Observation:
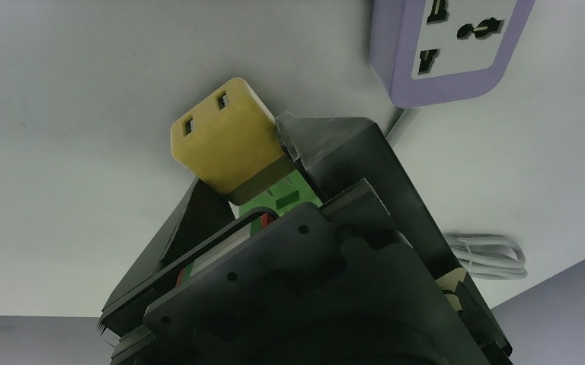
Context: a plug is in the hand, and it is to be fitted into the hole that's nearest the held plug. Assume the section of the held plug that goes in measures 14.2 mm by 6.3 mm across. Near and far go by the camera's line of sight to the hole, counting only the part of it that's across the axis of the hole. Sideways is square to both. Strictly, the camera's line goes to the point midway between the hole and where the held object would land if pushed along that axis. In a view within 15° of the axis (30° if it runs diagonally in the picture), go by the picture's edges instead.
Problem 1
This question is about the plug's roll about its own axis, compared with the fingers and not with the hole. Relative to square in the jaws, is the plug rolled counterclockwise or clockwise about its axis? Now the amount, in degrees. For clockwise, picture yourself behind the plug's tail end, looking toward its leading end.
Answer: Clockwise, 1 deg
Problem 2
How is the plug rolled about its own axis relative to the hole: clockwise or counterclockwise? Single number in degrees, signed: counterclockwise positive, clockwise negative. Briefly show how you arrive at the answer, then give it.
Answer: Across its leading end, its midline runs from (270, 196) to (291, 182)
Matched to the hole, that would run from (270, 194) to (292, 183)
So it's rolled about 11° counterclockwise
Answer: 11
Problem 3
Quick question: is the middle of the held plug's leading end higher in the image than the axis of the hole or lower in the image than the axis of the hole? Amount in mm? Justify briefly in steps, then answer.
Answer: Leading end at (281, 189), hole at (287, 200)
Gap along the axis ≈ 8.8 mm
Pushed straight in, it lands at (289, 197)
Its miss has a component of 3.3 px up in the image
Scale that way ≈ 1.77 px/mm
Offset = 3.3 / 1.77 = 1.9 mm
Answer: Higher, 1.9 mm
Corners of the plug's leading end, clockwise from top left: (269, 193), (290, 179), (293, 185), (271, 199)
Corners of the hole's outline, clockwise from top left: (275, 200), (298, 189), (300, 199), (276, 210)
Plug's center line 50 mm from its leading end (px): (222, 130)
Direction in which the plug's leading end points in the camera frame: [0.49, 0.53, 0.69]
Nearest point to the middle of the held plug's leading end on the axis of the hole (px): (279, 192)
